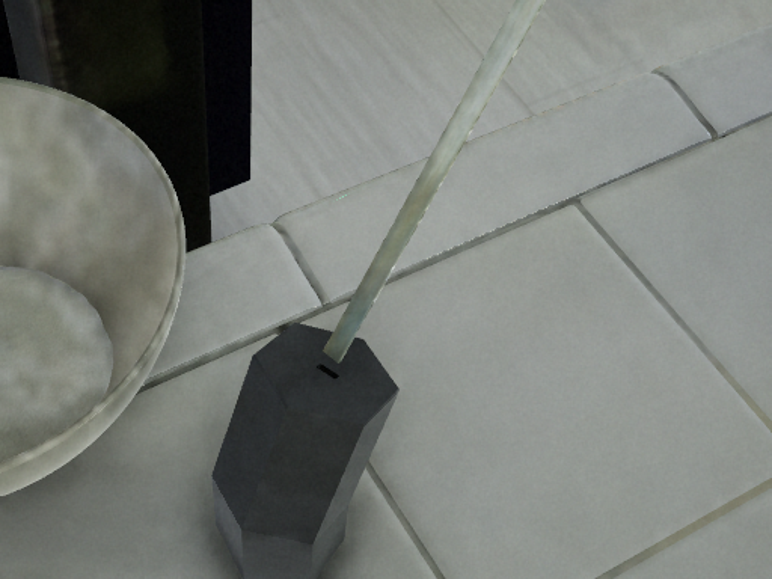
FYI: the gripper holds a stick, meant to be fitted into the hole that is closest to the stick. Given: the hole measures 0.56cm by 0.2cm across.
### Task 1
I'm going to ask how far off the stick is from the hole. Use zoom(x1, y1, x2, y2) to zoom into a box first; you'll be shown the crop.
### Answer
zoom(240, 250, 400, 410)
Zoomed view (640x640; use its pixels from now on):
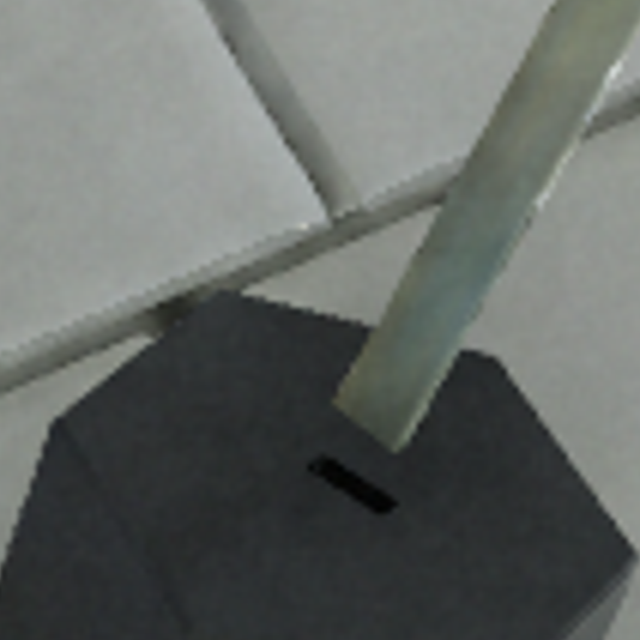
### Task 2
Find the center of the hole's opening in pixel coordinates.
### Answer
(352,485)
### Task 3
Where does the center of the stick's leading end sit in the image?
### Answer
(369,423)
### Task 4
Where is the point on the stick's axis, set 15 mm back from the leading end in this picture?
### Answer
(467,247)
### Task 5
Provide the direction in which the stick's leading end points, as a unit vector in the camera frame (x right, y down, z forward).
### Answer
[-0.40, 0.70, 0.59]
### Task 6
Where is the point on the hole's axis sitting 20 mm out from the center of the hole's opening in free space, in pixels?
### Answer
(454,227)
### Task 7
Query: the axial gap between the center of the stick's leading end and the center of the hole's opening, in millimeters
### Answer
3.3
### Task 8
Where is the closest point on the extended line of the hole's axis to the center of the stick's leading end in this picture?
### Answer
(368,443)
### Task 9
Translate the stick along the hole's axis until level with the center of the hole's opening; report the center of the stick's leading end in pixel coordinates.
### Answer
(353,464)
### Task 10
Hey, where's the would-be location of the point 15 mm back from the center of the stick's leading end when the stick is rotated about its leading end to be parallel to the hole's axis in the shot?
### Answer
(445,230)
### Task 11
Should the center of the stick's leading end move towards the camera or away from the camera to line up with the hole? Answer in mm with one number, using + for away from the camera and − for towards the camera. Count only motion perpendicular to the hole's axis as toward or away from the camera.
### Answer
-1.8
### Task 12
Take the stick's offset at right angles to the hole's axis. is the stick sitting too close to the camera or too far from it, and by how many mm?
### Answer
too far from the camera, 1.8 mm
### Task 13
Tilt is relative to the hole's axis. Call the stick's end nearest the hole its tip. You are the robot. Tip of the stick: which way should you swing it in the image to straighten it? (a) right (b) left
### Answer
a
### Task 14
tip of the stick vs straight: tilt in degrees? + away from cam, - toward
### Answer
+2°
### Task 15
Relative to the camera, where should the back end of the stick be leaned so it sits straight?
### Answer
Away from the camera
